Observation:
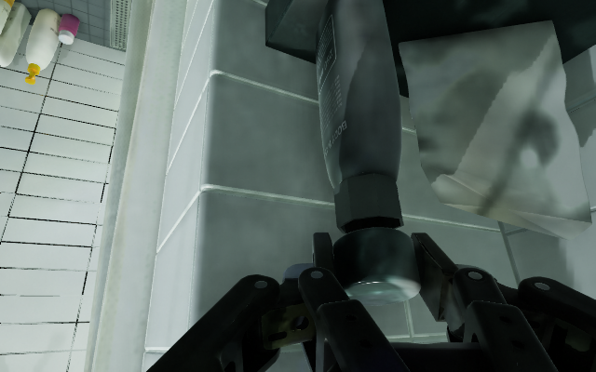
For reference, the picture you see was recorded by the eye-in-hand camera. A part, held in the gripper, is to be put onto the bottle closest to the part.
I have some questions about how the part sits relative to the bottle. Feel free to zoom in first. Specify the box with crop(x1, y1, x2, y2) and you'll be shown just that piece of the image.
crop(310, 180, 430, 300)
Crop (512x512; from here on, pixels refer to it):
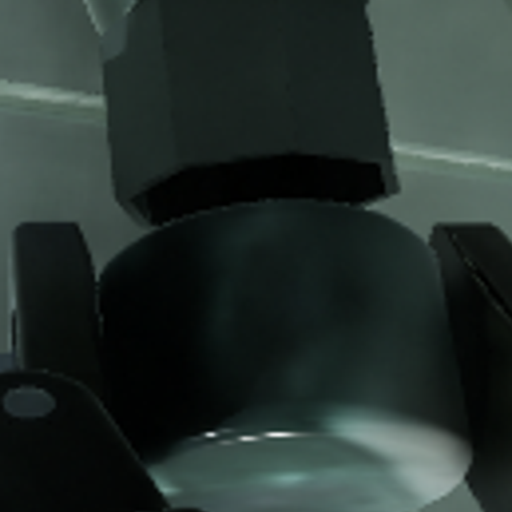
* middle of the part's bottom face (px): [260, 269]
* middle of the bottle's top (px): [260, 196]
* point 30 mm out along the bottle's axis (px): [300, 483]
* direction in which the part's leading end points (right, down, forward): [0.00, -0.83, 0.55]
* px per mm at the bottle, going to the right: 9.4
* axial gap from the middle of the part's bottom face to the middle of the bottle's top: 8.0 mm
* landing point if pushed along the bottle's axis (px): [250, 197]

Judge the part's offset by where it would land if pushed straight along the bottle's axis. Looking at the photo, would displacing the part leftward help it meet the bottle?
No

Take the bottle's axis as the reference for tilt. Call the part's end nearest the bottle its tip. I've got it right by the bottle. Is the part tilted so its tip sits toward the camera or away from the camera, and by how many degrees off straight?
Tip away from the camera, 10°

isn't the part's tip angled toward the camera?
no
